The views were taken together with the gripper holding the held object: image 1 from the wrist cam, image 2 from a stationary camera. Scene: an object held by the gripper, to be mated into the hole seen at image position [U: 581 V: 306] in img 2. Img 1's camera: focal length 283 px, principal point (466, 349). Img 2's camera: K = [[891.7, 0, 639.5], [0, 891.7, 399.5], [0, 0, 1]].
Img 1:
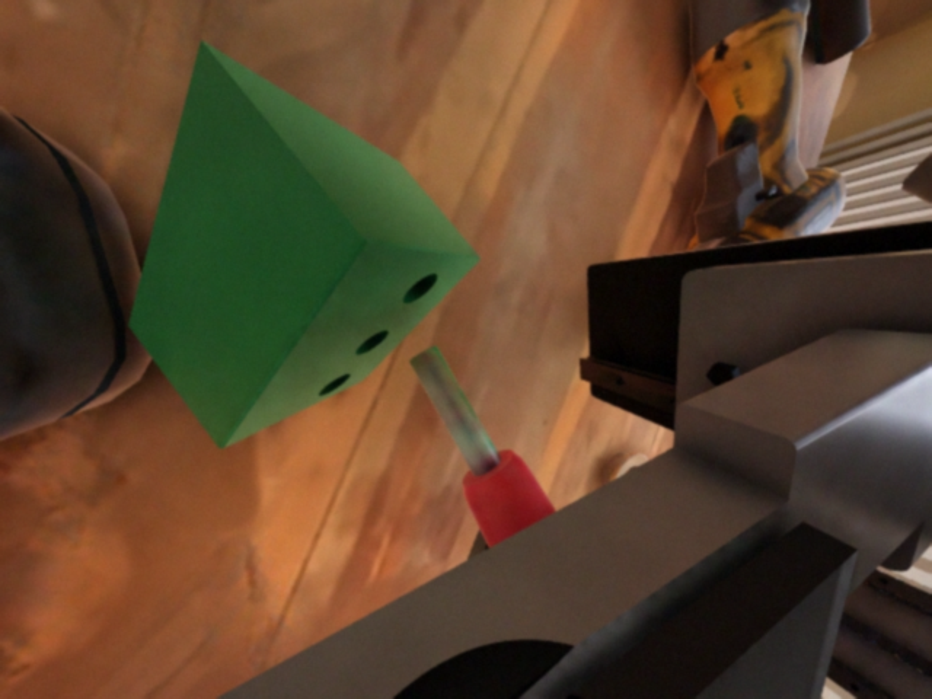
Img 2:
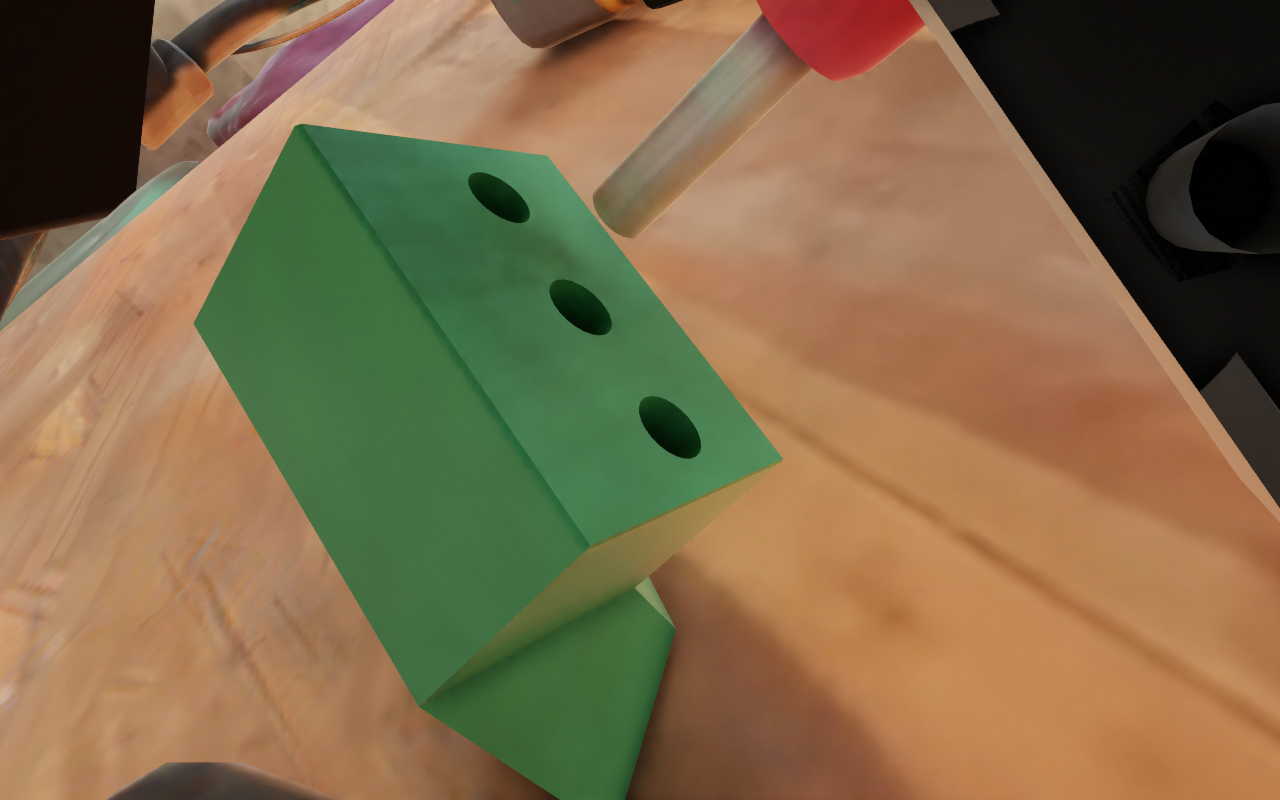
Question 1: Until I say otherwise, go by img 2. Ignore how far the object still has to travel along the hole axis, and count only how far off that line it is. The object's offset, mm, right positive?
-4 mm
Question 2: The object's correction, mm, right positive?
4 mm
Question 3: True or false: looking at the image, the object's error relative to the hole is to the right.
False
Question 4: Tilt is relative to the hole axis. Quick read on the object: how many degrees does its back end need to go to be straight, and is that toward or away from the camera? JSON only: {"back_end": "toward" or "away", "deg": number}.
{"back_end": "away", "deg": 8}
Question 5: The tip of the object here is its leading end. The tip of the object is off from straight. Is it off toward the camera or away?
away
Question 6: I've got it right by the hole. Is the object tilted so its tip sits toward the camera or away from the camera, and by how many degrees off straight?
Tip away from the camera, 8°
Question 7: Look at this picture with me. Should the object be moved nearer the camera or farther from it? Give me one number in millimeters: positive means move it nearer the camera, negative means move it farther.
+7 mm
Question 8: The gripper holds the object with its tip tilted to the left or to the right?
The tip is tilted to the left.
